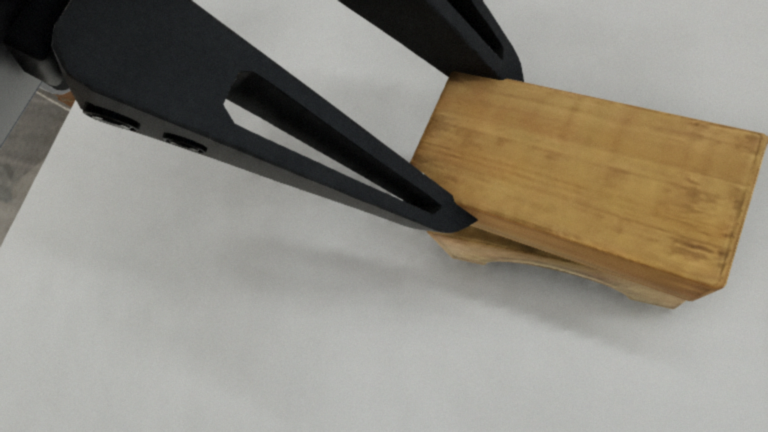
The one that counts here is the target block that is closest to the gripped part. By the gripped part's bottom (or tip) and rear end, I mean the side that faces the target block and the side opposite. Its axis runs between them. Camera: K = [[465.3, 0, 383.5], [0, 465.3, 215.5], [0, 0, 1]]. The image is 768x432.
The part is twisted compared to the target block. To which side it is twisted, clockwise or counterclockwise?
Clockwise
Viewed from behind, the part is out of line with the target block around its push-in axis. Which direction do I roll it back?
Counterclockwise
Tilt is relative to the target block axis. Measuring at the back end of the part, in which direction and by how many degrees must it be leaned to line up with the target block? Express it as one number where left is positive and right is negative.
+5°
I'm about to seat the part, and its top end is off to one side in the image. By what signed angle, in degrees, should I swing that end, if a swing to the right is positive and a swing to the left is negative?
-5°
